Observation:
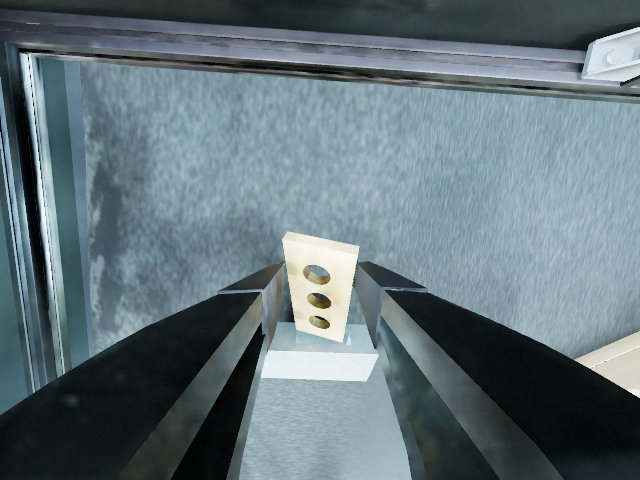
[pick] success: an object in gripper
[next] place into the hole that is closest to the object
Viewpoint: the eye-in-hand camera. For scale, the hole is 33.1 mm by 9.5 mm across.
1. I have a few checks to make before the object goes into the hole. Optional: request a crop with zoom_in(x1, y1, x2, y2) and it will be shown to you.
zoom_in(220, 210, 390, 380)
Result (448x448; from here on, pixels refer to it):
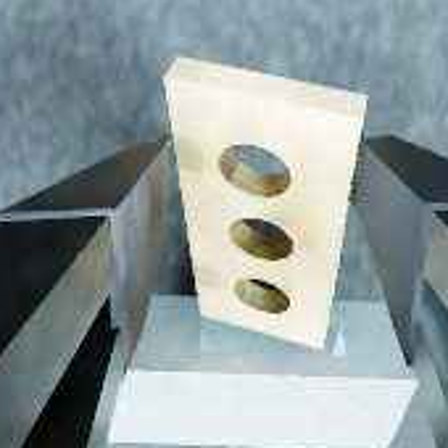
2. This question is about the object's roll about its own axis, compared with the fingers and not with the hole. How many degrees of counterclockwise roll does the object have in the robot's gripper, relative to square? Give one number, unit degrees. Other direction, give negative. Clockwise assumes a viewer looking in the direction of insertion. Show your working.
Across its leading end, its midline runs from (204, 305) to (324, 339)
Square in the fingers, that would run from (200, 321) to (325, 321)
So it's rolled about 16° clockwise
Answer: -16
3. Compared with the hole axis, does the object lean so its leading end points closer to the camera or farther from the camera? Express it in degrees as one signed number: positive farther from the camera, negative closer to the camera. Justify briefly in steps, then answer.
If it were straight, the object would be seen about 25° from end-on
It's seen about 27° from end-on
Its rear end leans 27 - 25 = 2° farther from the camera, so its leading end points closer to the camera
Answer: -2
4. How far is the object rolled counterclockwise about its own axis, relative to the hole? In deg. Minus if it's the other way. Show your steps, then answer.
Across its leading end, its midline runs from (204, 305) to (324, 339)
Matched to the hole, that would run from (201, 319) to (326, 323)
So it's rolled about 14° clockwise
Answer: -14
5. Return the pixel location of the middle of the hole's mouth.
(272, 332)
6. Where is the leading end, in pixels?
(263, 321)
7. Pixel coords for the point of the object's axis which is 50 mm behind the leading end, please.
(264, 177)
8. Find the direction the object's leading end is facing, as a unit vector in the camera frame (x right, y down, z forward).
[0.00, 0.76, 0.65]
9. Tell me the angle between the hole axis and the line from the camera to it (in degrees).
24°
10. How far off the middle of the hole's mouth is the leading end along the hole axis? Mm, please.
5.1 mm
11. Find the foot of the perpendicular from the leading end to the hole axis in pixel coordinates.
(272, 321)
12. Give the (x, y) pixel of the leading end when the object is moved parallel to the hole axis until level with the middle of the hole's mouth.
(263, 331)
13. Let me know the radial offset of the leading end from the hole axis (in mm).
2.0 mm
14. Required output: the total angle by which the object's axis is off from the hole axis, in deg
2°
